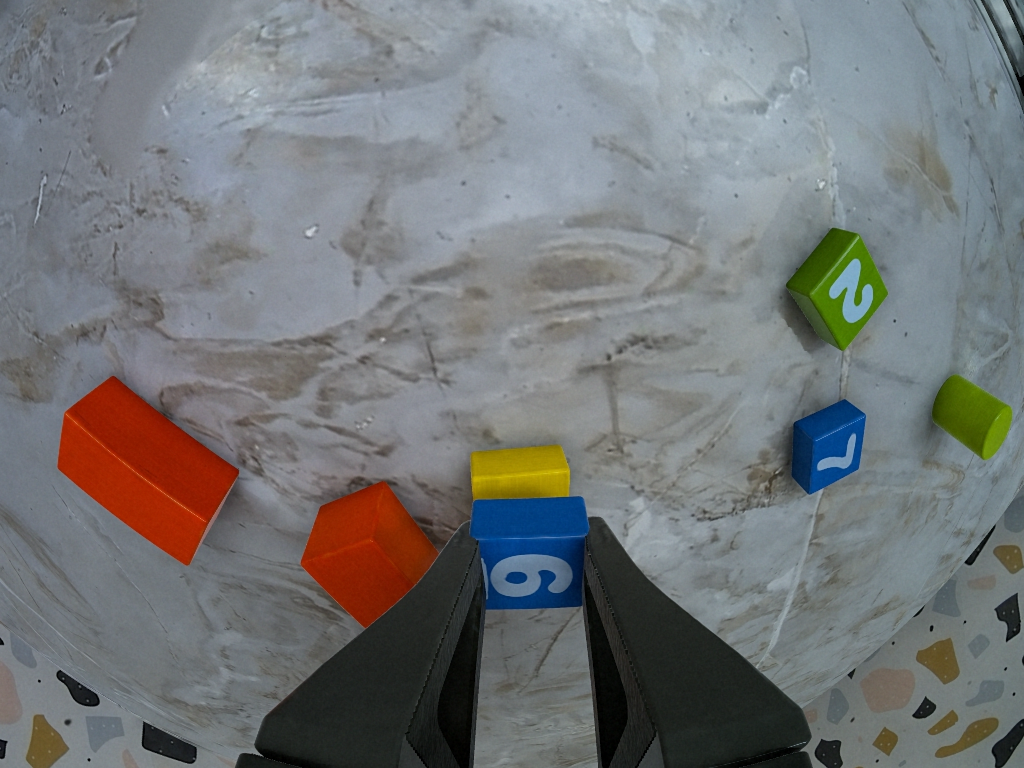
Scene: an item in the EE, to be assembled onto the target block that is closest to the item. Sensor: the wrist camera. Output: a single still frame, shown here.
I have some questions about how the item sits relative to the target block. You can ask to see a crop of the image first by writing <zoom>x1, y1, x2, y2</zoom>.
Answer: <zoom>400, 410, 620, 630</zoom>
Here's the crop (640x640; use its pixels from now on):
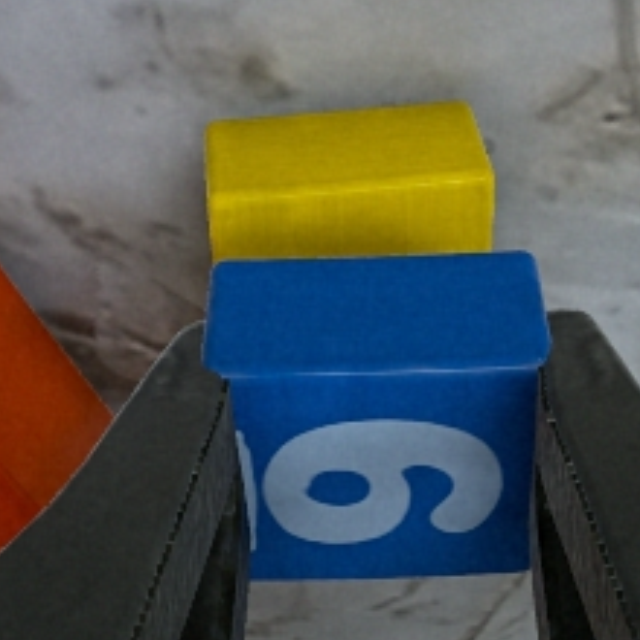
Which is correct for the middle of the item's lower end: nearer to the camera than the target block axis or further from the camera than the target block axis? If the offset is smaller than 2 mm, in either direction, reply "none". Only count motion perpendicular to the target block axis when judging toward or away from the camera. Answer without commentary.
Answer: nearer
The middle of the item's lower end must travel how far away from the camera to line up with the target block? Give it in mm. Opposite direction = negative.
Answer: 6
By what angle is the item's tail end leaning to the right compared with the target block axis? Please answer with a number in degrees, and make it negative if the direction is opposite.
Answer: -6
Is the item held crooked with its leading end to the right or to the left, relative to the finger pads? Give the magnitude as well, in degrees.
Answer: 1° left
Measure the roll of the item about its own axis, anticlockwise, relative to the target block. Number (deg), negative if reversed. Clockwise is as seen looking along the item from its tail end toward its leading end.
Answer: 0
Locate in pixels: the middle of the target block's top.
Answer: (357, 298)
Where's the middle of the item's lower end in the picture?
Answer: (376, 365)
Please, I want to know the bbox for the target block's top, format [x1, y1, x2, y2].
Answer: [206, 175, 497, 406]
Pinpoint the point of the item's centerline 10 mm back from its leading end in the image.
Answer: (378, 445)
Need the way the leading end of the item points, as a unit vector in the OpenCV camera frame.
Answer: [0.01, -0.44, 0.90]
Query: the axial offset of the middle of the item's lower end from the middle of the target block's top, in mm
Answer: 17
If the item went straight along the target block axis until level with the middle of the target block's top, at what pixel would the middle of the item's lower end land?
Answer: (355, 254)
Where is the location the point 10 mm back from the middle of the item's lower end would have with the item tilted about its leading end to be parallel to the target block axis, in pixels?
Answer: (390, 442)
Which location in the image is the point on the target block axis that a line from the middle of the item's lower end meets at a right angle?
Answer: (377, 410)
